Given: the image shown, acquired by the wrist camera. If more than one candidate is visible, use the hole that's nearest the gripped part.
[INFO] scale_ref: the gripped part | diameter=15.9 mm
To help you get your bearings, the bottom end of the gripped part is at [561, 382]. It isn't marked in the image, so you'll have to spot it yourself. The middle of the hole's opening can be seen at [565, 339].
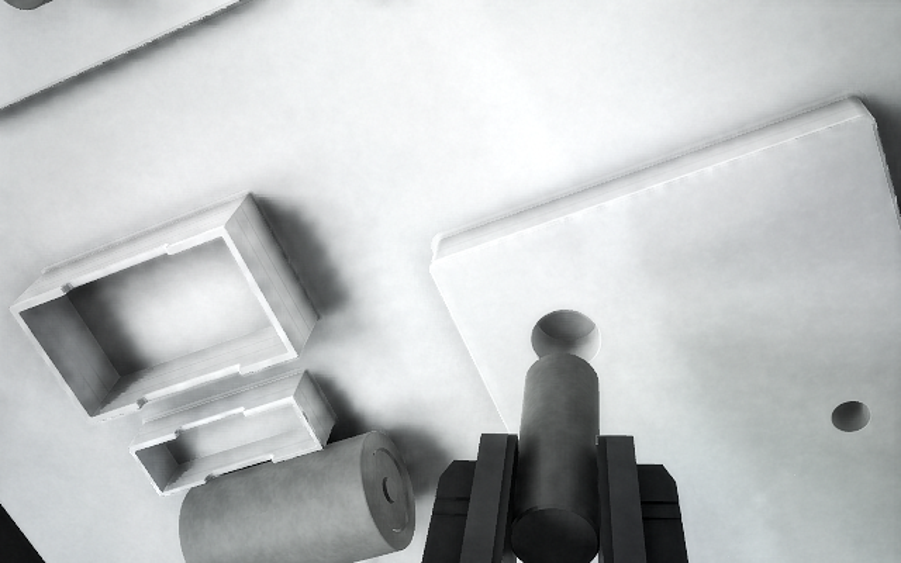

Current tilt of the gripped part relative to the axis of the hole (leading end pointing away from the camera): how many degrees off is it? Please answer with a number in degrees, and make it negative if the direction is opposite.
-0.6
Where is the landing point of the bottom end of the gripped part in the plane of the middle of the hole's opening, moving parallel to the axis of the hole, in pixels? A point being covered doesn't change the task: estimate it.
[565, 313]
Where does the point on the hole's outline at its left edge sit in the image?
[531, 338]
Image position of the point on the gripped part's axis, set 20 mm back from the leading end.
[559, 439]
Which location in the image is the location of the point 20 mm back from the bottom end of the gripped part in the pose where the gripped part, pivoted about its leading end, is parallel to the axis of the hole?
[559, 438]
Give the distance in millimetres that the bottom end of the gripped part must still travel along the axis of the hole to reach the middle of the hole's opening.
30.5 mm
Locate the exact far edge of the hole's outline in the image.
[564, 368]
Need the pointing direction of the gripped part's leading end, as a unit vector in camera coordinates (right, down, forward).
[0.12, -0.47, 0.87]
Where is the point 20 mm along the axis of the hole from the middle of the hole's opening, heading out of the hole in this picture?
[563, 384]
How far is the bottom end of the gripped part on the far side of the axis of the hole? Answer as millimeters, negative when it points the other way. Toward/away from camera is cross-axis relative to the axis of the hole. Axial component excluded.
-7.4
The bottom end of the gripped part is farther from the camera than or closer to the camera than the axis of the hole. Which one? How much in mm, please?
7.4 mm closer
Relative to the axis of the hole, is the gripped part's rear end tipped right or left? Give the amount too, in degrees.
0.0°
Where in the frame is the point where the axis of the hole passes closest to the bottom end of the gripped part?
[562, 411]
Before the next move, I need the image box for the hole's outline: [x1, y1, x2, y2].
[531, 310, 600, 368]
